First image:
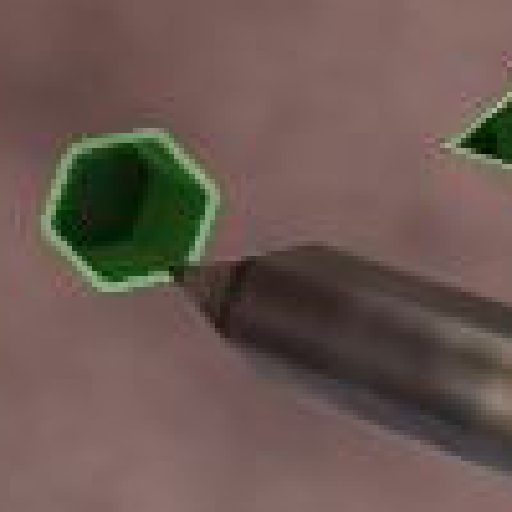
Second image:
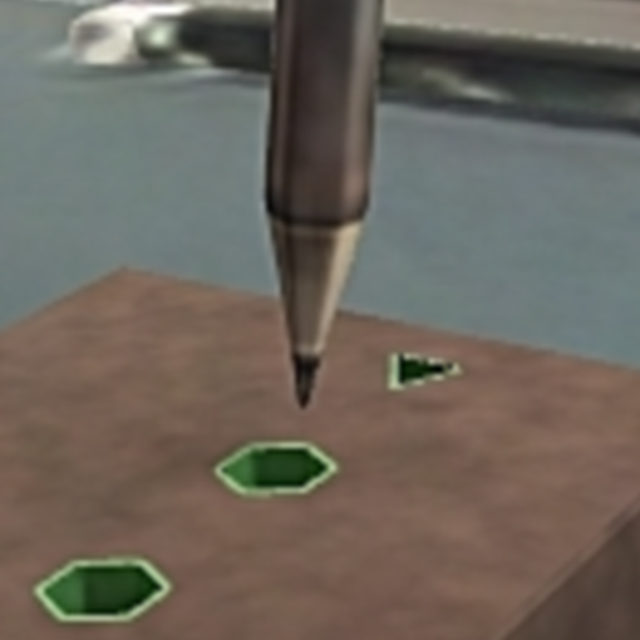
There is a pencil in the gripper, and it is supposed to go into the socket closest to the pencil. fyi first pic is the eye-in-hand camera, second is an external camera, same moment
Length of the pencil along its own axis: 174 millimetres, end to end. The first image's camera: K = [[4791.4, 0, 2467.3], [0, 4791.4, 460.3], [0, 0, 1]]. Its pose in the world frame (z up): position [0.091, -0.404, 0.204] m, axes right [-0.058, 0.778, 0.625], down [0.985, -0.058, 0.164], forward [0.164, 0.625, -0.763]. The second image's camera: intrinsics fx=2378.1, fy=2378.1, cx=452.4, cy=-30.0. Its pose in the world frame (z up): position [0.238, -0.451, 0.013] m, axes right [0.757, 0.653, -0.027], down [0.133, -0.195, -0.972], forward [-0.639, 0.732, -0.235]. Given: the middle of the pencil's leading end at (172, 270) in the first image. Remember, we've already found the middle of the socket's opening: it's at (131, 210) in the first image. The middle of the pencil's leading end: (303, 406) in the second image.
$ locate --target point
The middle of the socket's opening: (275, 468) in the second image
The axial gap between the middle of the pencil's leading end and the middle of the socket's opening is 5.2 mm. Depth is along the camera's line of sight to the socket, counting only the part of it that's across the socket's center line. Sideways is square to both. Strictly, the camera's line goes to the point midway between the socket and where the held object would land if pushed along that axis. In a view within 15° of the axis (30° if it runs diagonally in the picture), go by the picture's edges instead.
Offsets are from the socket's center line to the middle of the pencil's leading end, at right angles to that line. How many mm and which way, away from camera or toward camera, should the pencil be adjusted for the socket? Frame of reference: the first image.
2 mm toward the camera.
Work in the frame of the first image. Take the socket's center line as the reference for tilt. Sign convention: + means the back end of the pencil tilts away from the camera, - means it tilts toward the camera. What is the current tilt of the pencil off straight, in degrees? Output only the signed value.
+7
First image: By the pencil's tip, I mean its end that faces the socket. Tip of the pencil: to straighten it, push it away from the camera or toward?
Away
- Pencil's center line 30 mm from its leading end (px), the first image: (432, 363)
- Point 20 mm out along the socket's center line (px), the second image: (262, 202)
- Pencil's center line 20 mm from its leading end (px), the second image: (321, 127)
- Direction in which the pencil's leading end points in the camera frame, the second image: [-0.07, 0.99, 0.14]
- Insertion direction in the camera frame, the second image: [0.03, 0.97, 0.23]
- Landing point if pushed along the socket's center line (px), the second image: (306, 474)
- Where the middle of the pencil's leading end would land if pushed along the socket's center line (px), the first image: (145, 257)
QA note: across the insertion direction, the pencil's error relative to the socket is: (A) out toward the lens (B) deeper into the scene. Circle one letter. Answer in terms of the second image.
A
